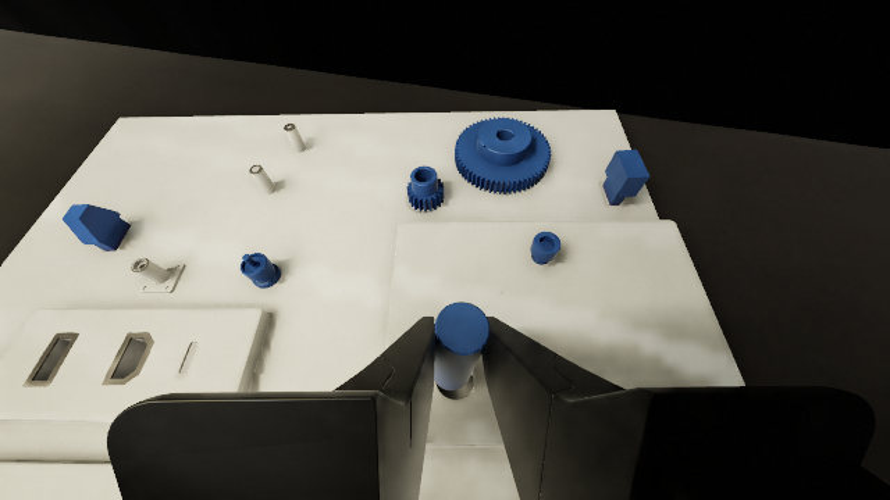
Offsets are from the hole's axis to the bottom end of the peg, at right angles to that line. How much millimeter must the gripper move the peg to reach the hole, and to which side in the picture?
1.8 mm to the right
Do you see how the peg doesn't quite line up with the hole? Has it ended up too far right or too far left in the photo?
It's ended up too far left.
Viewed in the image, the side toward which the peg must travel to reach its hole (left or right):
Right
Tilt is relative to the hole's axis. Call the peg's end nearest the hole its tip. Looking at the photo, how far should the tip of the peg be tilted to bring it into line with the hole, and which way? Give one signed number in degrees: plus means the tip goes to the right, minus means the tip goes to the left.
4.6°
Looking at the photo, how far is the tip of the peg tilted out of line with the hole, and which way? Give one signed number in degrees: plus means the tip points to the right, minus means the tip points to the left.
-4.6°
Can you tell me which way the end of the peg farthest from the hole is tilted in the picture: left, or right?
Right
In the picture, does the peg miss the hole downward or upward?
It misses upward in the picture.
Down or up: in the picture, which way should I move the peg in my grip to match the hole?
down
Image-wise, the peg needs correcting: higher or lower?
Lower
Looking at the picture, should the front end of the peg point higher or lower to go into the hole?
higher
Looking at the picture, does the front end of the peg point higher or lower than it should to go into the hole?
lower
